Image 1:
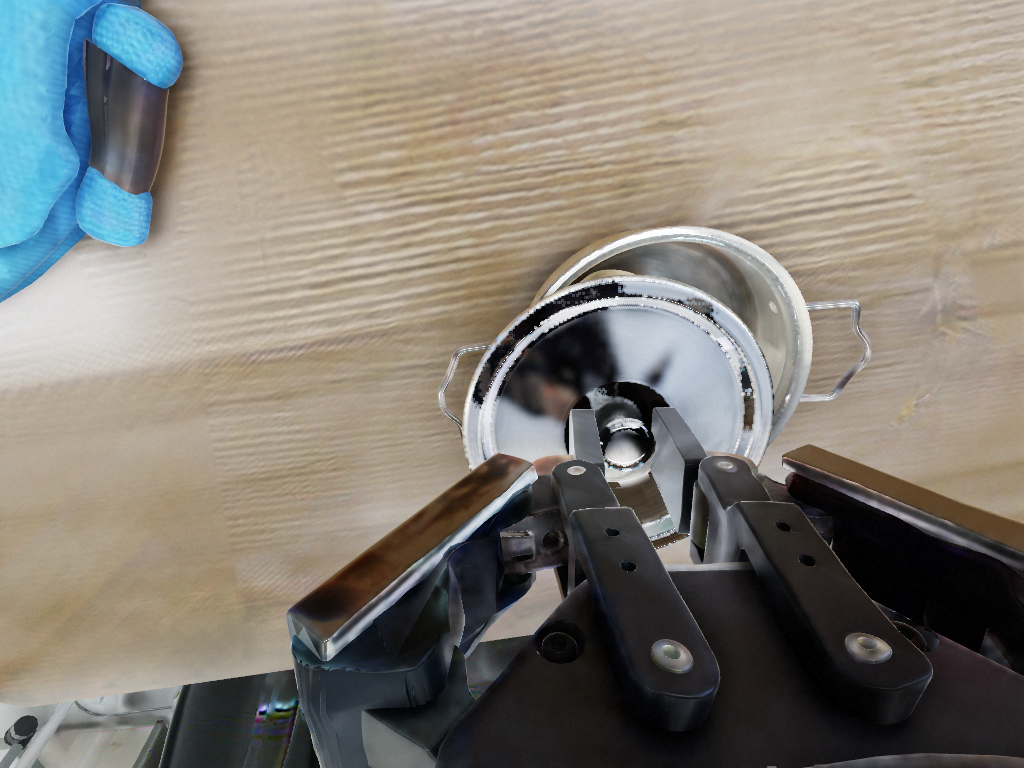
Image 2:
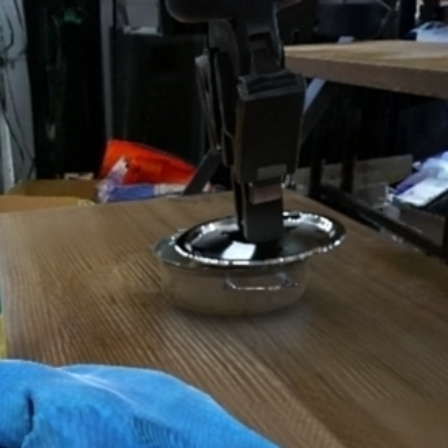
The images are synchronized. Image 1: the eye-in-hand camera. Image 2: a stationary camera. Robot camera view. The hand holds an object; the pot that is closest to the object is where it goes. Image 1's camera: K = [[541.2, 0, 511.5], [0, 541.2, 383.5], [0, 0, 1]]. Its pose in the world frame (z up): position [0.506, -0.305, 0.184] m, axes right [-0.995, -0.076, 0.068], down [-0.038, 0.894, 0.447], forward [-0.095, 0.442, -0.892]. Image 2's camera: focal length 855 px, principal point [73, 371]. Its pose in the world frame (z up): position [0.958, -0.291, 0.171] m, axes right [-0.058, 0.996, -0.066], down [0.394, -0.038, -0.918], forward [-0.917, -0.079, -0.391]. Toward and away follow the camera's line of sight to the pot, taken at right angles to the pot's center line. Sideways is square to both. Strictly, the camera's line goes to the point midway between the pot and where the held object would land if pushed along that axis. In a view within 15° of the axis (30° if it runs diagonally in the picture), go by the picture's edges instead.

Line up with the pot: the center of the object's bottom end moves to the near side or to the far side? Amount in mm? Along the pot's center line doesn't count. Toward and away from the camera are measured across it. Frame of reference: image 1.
near side, 2.9 mm

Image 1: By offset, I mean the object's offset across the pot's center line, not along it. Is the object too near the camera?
No
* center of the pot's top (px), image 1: [660, 382]
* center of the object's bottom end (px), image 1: [616, 427]
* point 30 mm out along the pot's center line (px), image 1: [694, 431]
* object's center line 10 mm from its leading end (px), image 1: [623, 442]
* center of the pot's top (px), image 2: [233, 246]
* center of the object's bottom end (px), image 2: [258, 240]
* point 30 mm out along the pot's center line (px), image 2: [233, 197]
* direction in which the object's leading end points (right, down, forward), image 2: [0.14, 0.90, 0.42]
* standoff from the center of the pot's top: 6.1 mm
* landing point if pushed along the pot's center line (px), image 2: [258, 250]
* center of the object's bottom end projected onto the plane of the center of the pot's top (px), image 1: [612, 417]

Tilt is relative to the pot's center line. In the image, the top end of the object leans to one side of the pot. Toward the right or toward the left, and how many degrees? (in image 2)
Toward the left, 4.1°

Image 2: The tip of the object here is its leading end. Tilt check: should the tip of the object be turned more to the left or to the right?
left
